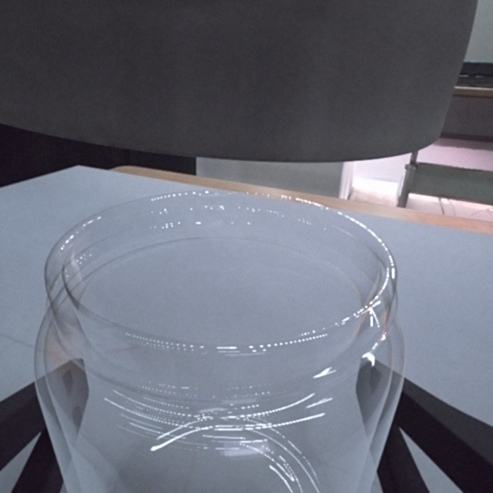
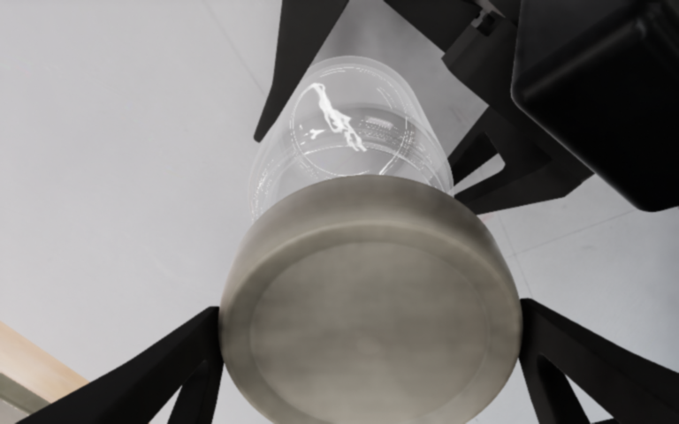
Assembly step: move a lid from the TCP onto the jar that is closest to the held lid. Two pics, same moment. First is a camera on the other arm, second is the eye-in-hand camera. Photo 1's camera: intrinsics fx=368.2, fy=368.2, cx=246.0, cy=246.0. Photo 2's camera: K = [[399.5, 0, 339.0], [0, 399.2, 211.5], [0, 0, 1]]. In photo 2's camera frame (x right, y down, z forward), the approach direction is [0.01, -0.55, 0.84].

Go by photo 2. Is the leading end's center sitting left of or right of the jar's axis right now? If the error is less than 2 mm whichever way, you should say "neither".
Right
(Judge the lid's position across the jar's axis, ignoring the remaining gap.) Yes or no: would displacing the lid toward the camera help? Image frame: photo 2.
Yes
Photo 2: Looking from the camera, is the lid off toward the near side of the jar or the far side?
Far side
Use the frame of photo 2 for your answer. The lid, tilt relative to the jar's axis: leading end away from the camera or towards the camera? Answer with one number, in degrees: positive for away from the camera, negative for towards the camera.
9
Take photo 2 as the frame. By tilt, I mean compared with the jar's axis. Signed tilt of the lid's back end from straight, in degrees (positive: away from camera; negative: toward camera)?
-9°
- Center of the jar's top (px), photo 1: (226, 238)
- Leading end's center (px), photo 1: (199, 78)
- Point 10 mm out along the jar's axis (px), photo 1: (227, 195)
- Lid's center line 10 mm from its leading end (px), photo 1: (203, 14)
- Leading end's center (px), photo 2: (366, 304)
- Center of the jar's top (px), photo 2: (350, 233)
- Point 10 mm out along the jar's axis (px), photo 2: (351, 250)
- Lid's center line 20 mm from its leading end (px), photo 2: (369, 353)
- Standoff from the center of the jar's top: 32 mm
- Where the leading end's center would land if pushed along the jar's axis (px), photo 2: (362, 240)
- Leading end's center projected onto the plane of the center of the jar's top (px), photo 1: (202, 238)
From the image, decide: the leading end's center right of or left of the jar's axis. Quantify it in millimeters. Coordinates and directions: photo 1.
Left, 5 mm
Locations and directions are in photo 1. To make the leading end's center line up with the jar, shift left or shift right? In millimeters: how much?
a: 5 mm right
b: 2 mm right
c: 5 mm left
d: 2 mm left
a
